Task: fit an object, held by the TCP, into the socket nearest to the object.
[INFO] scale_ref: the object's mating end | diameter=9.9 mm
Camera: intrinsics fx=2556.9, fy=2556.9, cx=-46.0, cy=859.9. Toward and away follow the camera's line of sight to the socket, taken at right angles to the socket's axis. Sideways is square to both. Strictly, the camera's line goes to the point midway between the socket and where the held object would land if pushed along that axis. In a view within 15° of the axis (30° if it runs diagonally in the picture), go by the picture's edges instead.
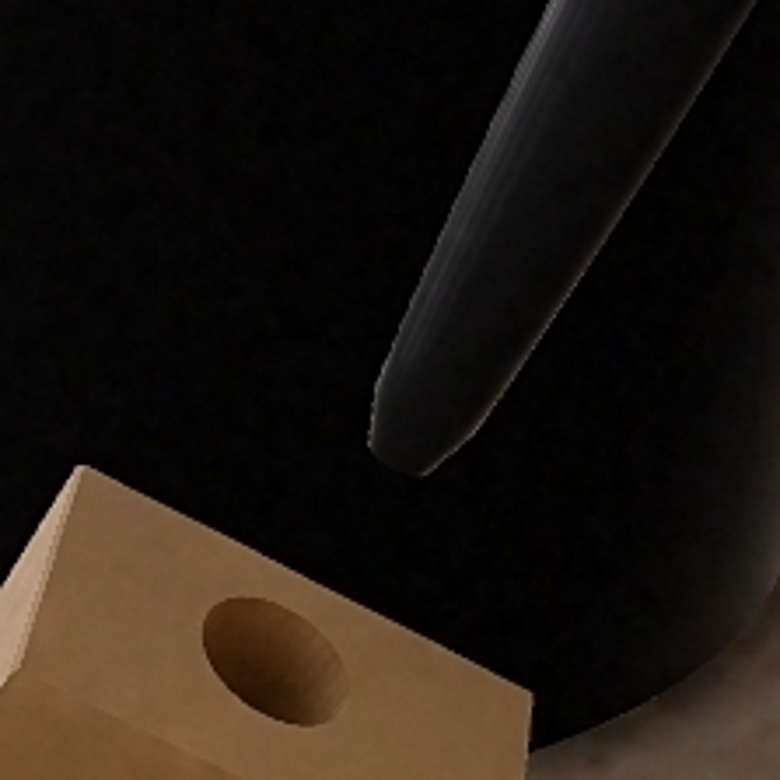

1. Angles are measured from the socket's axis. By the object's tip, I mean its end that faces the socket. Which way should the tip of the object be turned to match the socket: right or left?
Left

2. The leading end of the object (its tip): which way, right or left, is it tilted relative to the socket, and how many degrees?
Right, 7.5°

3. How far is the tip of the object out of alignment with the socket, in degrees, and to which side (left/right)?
7.5 degrees, right

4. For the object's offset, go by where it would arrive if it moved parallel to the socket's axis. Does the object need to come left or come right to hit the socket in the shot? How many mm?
Right, 1.6 mm

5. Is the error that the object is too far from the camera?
Yes

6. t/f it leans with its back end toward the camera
false

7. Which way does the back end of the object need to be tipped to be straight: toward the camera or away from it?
The back end needs to be tipped toward the camera.
